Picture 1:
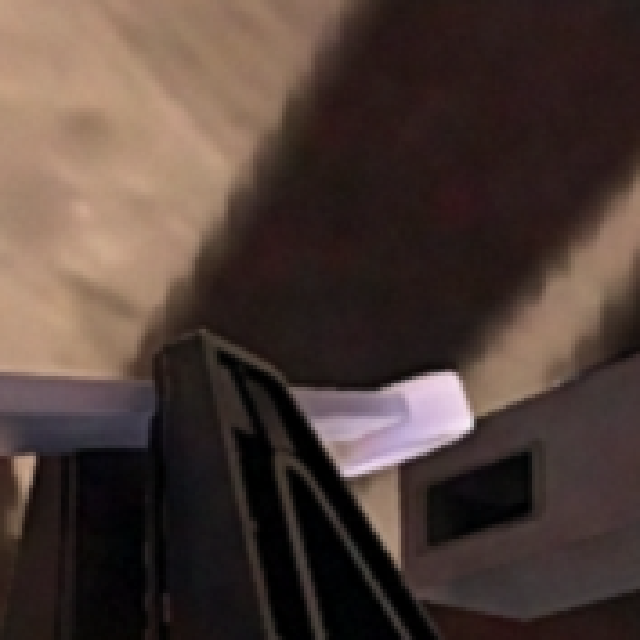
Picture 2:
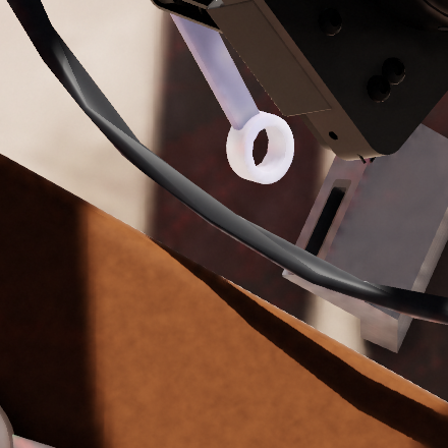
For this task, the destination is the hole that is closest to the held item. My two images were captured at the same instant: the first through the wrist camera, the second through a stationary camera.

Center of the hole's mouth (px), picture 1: (477, 499)
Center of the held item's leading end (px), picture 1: (421, 424)
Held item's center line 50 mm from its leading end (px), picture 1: (239, 429)
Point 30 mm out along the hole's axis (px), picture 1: (297, 450)
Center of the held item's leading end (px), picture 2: (275, 174)
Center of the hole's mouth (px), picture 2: (324, 221)
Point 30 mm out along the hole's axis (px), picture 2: (225, 166)
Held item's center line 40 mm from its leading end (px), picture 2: (209, 50)
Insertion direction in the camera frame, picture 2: [0.81, 0.47, 0.36]
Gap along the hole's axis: 15.1 mm
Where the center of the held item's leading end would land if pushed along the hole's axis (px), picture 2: (324, 201)
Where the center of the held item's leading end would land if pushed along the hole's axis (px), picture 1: (507, 450)

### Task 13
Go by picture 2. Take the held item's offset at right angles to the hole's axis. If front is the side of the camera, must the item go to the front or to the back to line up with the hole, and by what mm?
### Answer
To the front, 6.3 mm.

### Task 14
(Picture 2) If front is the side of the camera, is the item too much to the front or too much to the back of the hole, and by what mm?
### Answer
Too much to the back, 6.3 mm.

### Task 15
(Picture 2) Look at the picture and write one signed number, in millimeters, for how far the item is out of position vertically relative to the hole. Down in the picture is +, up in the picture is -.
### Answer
-4.3 mm

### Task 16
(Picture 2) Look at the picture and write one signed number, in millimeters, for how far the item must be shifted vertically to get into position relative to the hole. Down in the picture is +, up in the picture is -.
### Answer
+4.3 mm

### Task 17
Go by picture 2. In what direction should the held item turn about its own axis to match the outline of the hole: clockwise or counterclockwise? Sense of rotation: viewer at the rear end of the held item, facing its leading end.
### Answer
Clockwise

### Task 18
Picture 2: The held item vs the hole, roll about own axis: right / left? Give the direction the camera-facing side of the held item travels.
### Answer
Right

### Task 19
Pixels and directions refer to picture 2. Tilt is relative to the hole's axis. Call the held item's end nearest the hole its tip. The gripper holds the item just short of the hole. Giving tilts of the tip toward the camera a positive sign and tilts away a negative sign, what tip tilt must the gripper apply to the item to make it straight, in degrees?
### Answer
+15°

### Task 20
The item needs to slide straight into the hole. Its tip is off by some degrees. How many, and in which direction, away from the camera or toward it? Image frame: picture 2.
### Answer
15 degrees, away from the camera.

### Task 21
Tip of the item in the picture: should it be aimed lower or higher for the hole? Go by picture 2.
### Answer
higher

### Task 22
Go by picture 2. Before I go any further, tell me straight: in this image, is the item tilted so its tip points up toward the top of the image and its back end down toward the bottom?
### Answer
No

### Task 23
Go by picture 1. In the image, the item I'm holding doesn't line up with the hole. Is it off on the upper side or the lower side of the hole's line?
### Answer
upper

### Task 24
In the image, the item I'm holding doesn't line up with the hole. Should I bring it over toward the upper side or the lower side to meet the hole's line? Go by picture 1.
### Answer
lower
